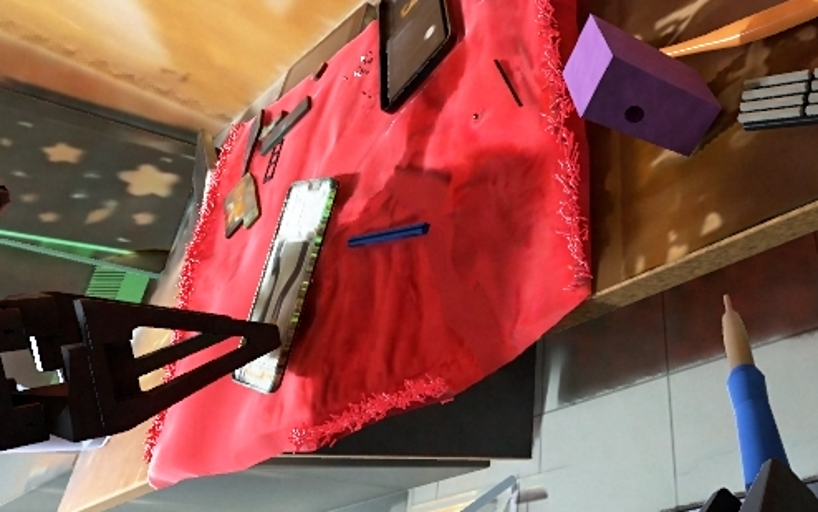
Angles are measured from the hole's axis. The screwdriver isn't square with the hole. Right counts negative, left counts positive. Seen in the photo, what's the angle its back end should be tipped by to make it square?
-10°
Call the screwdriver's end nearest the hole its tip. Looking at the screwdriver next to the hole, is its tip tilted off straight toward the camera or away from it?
Its tip is tilted off away from the camera.
